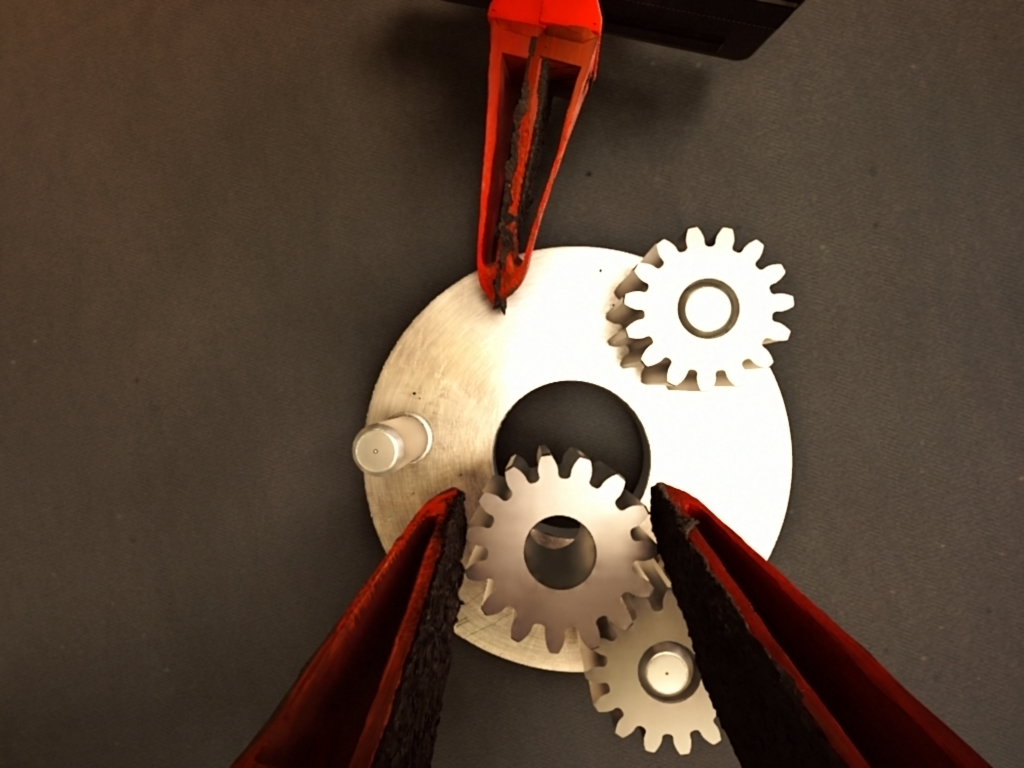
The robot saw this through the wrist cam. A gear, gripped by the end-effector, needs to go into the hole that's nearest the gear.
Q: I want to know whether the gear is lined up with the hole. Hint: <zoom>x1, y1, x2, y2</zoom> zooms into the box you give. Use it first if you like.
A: <zoom>370, 240, 780, 650</zoom>
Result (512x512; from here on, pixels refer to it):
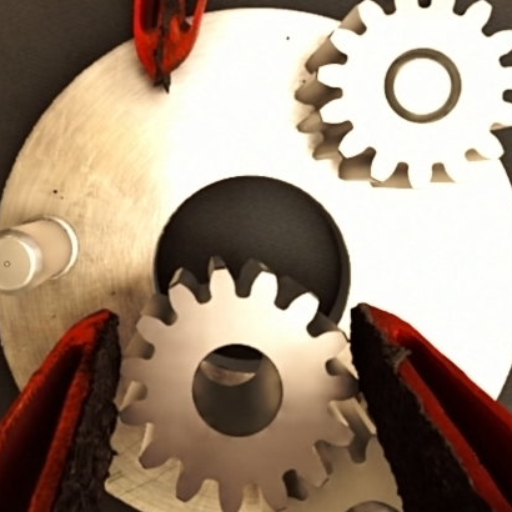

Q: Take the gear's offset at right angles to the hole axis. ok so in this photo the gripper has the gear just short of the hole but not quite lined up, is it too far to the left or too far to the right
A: too far to the left

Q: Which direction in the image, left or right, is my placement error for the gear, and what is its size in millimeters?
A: Left, 6.5 mm

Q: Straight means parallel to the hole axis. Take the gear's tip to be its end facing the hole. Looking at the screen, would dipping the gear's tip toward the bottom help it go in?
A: No

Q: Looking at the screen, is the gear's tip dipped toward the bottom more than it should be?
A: Yes

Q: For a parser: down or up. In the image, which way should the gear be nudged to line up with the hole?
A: up

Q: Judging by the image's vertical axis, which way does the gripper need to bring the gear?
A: Up

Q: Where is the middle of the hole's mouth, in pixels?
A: (251, 273)

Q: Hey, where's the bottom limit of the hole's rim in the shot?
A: (251, 372)

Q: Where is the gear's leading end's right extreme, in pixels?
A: (324, 352)

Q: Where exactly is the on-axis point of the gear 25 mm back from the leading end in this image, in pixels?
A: (237, 389)

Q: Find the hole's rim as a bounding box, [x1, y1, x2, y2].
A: [153, 175, 351, 371]

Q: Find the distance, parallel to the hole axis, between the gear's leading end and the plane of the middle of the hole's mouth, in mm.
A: Unclear when looking along the axis: probably 5 to 19 mm. A side view would help.

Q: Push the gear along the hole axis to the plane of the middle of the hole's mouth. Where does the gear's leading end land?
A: (225, 328)

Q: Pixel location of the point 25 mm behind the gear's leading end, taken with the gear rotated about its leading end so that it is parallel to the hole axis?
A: (236, 400)
